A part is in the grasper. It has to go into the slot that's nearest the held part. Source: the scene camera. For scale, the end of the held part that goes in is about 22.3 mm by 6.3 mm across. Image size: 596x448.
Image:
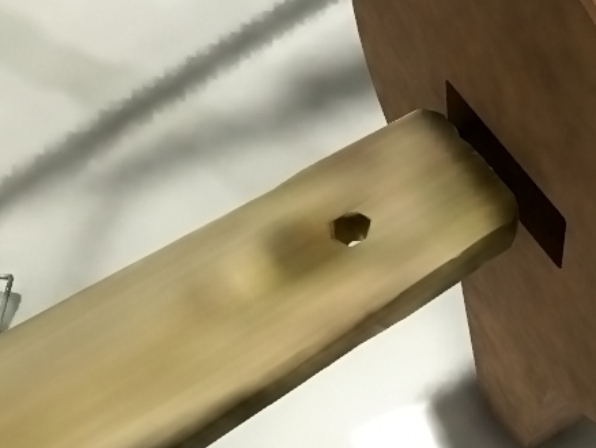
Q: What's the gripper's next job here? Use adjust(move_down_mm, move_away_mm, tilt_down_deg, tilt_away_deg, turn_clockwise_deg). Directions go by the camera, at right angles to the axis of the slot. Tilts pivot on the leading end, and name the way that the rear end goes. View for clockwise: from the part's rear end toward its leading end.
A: adjust(1.9, -0.8, -1, -1, 0)
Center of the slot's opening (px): (502, 174)
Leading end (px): (482, 168)
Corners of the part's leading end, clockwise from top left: (439, 101), (526, 206), (526, 236), (442, 133)
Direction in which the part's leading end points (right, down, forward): [0.85, -0.50, 0.17]
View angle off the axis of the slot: 70°
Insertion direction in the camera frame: [0.85, -0.49, 0.20]
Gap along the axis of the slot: 1.8 mm
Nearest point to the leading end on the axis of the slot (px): (491, 180)
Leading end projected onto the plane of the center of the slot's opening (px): (494, 161)
